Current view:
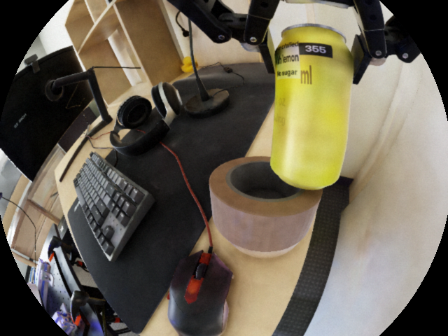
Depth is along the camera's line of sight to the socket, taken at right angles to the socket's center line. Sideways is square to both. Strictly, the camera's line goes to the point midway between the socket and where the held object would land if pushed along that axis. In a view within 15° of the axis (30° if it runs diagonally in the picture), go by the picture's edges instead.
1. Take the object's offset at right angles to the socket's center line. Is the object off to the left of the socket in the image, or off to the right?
It's off to the right.
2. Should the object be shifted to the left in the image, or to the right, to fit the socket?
It should be shifted to the left.
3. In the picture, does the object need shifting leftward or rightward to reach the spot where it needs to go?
It needs shifting leftward.
